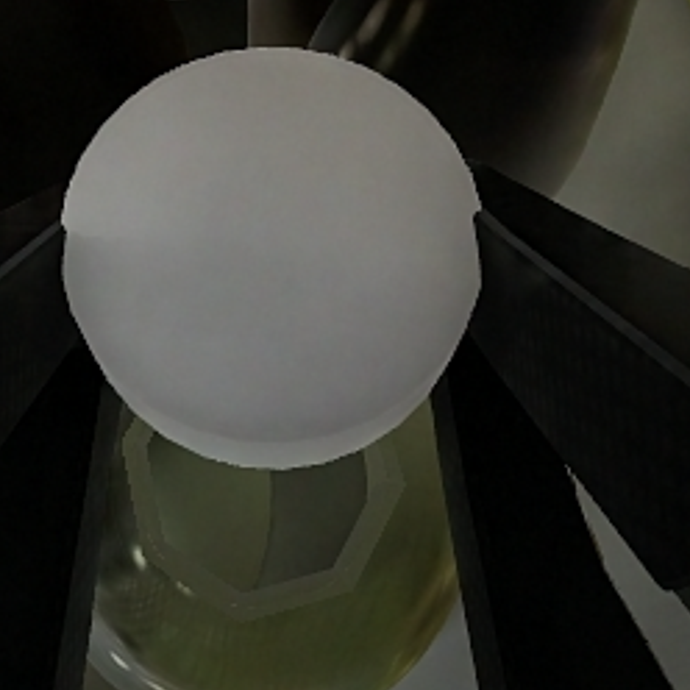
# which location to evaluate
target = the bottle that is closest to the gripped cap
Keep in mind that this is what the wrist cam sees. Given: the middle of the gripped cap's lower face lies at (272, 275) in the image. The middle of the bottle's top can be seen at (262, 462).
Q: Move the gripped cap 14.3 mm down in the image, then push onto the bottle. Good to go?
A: No. Tilt the gripped cap's top 2° right and 10° down in the image, pivoting on its lower end. Then make that move, and slide it straight on.
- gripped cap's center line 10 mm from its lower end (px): (271, 222)
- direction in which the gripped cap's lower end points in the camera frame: [0.02, 0.52, 0.85]
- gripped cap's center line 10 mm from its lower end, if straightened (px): (276, 244)
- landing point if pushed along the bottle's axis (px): (267, 306)
